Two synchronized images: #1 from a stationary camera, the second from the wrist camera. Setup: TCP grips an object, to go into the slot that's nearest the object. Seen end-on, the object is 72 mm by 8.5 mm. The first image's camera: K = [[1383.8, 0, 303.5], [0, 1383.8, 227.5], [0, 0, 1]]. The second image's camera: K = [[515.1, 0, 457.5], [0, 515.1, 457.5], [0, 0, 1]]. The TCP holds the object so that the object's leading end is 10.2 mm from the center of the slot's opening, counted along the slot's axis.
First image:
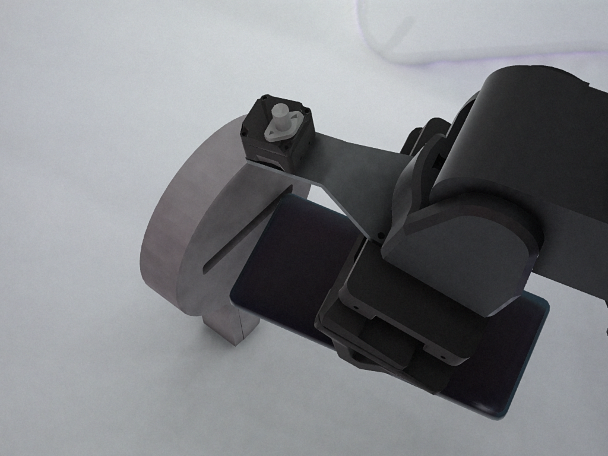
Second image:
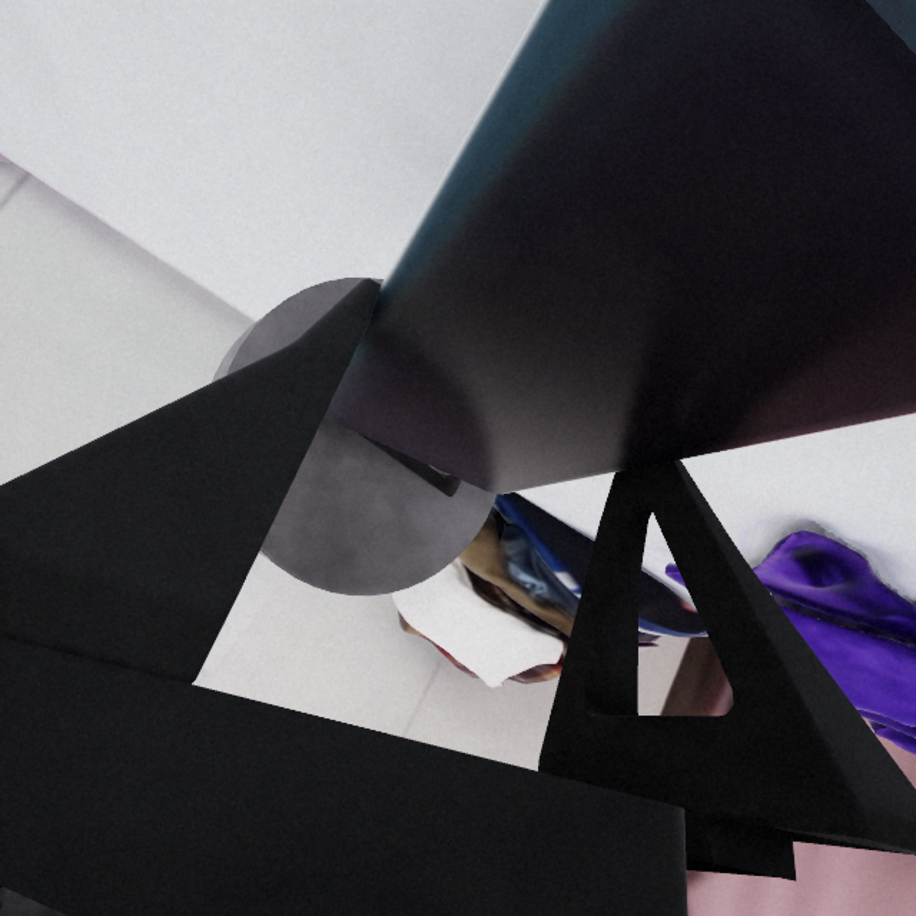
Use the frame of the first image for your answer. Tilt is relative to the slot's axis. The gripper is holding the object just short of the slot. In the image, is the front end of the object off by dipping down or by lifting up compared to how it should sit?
down
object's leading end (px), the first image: [256, 245]

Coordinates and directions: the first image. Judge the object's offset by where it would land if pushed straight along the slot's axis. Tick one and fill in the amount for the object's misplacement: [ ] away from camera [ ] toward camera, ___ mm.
Toward camera, 2.7 mm

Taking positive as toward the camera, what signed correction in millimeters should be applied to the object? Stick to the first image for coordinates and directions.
-2.7 mm
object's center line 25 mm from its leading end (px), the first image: [298, 264]

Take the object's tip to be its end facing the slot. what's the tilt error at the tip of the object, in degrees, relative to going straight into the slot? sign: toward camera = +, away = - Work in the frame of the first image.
+10°

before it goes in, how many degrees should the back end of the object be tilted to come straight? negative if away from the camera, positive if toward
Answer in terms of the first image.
+10°
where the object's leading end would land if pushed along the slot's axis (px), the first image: [241, 235]
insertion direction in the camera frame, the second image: [-0.57, -0.03, 0.82]
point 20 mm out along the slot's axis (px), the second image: [415, 437]
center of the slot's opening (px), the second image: [387, 438]
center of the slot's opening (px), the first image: [248, 228]
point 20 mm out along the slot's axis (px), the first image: [277, 248]
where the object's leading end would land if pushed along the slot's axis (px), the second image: [399, 446]

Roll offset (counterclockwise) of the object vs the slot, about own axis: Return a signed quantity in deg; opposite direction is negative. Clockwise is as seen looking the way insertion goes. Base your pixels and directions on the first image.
7
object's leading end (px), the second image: [413, 447]
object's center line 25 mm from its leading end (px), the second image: [439, 432]

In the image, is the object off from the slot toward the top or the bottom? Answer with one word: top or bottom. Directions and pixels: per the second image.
bottom

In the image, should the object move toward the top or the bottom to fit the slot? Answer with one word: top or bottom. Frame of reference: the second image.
top
